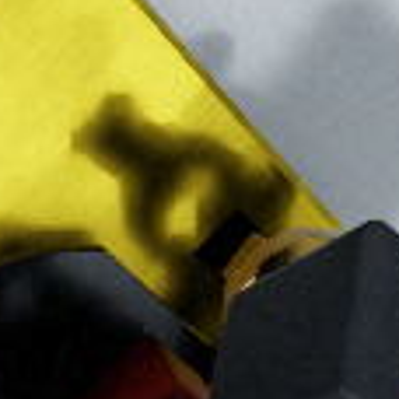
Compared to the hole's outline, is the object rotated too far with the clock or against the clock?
against
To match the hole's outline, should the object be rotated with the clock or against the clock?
with
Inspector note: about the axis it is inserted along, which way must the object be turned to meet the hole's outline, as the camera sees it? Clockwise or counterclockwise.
clockwise
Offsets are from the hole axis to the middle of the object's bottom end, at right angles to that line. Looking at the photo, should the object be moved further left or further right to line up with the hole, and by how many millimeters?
Further right, 1.9 mm
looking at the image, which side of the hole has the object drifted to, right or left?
left
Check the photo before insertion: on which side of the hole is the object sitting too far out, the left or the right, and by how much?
The left, 1.9 mm
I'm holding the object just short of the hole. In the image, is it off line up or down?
up
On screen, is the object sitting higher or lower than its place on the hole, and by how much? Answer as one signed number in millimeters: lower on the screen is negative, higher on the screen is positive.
+2.6 mm
